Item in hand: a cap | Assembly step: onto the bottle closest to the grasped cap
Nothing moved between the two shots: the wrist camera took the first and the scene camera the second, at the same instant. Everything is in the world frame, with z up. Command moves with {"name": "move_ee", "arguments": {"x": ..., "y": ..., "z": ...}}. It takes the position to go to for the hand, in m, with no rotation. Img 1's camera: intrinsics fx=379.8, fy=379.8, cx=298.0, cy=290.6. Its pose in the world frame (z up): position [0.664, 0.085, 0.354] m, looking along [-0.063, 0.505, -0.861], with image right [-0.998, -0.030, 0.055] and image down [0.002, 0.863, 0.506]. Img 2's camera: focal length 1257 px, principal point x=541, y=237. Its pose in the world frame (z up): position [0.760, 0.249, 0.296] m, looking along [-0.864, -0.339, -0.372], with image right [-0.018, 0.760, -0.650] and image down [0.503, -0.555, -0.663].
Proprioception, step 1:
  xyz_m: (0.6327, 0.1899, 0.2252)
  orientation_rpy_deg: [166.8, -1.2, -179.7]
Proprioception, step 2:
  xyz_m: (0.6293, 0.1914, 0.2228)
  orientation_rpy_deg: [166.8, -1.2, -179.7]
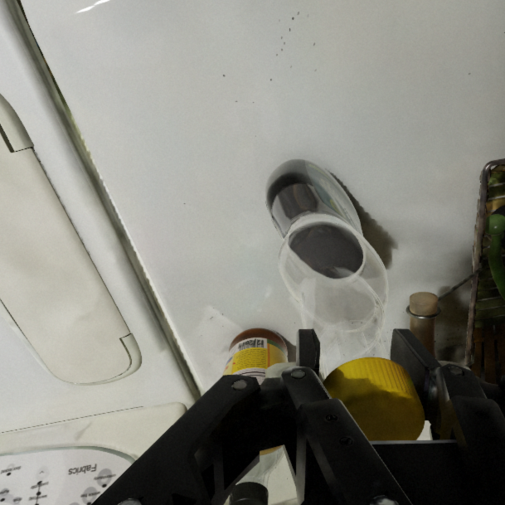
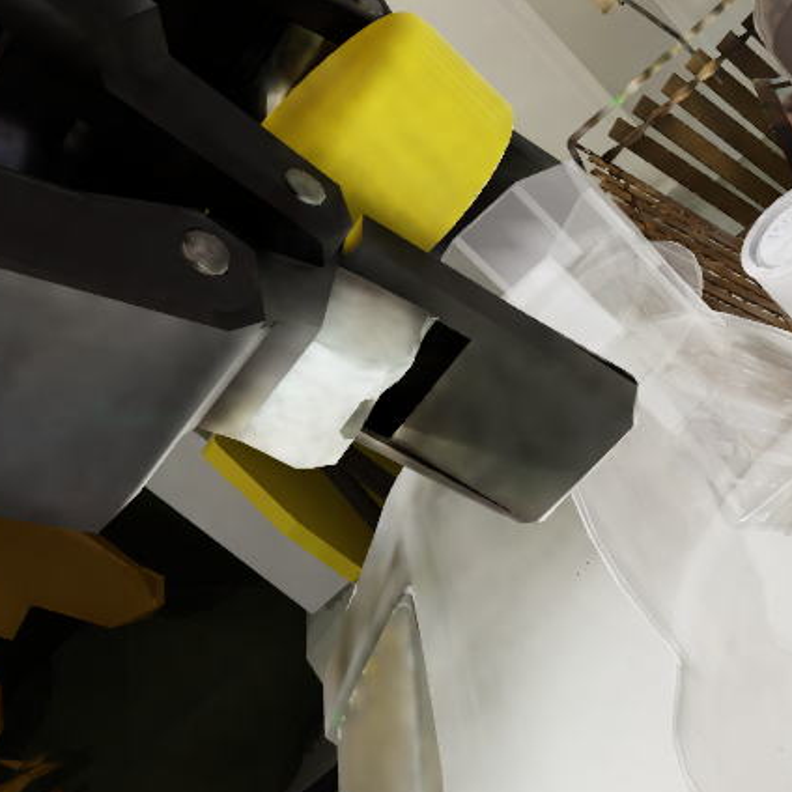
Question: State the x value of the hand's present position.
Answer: 0.6293
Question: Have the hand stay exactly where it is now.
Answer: {"name": "move_ee", "arguments": {"x": 0.6293, "y": 0.1914, "z": 0.2228}}
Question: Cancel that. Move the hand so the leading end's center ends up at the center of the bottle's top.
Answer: {"name": "move_ee", "arguments": {"x": 0.6287, "y": 0.1959, "z": 0.2116}}
